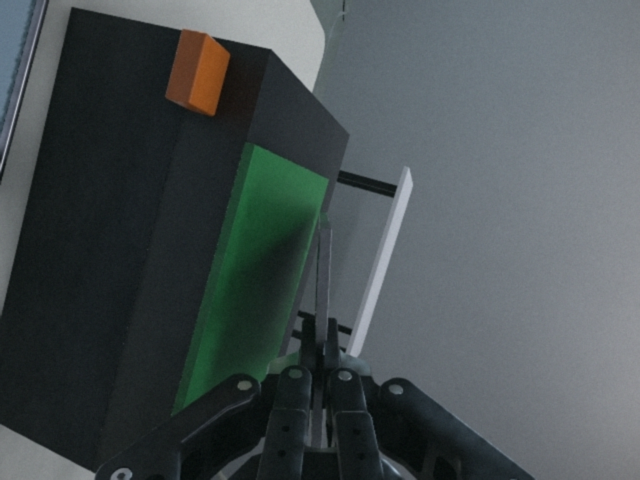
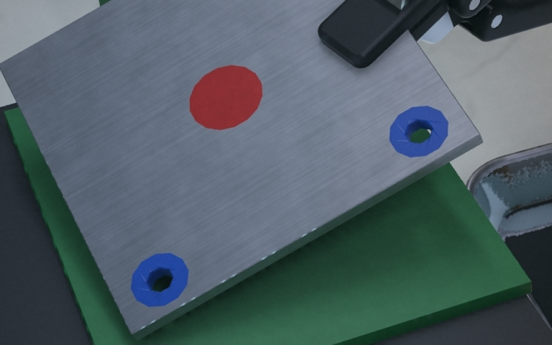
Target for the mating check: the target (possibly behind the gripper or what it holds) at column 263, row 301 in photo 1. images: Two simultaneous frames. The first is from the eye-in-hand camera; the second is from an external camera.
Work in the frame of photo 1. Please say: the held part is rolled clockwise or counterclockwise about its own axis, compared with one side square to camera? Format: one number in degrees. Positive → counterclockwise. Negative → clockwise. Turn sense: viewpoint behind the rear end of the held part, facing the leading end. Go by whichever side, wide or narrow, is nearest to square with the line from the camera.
18
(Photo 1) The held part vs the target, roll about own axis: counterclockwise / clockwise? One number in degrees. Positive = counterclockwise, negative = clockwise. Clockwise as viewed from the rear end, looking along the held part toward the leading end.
3
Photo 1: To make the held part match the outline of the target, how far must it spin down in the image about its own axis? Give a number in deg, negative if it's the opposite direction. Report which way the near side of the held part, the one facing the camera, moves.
-3
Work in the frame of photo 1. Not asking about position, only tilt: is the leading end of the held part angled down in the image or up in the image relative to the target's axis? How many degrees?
down, 18°
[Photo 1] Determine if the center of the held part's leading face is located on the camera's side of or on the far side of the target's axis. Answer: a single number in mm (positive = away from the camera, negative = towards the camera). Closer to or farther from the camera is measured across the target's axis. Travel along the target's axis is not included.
1.5
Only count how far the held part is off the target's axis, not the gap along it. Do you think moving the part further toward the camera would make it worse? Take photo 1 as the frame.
No
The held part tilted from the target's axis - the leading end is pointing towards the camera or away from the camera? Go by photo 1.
towards
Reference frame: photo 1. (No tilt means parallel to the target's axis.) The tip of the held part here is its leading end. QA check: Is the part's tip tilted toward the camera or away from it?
The tip is tilted 11° toward the camera.
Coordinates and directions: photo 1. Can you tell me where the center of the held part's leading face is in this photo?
(314, 324)
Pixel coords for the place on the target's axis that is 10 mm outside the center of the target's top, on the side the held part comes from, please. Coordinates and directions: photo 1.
(278, 306)
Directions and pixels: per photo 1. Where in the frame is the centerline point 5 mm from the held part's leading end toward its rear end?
(323, 325)
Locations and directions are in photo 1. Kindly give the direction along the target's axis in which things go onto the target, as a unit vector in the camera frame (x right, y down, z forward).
[-0.92, -0.29, 0.24]
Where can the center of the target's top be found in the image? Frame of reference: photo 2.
(247, 189)
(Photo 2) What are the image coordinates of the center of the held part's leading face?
(230, 105)
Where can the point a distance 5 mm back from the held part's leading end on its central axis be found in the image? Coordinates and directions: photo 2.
(225, 97)
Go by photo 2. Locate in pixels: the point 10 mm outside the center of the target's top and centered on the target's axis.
(243, 165)
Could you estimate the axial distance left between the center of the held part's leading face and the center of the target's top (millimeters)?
32.9 mm
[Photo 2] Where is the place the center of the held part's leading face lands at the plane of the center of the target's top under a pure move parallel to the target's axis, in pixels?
(242, 185)
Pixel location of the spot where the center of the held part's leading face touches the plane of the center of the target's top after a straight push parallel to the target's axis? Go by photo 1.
(262, 305)
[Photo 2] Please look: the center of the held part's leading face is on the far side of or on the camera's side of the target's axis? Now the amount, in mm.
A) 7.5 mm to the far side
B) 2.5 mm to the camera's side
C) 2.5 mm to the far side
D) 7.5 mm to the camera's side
C
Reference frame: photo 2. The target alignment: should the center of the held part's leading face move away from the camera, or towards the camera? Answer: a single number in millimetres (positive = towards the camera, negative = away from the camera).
2.5
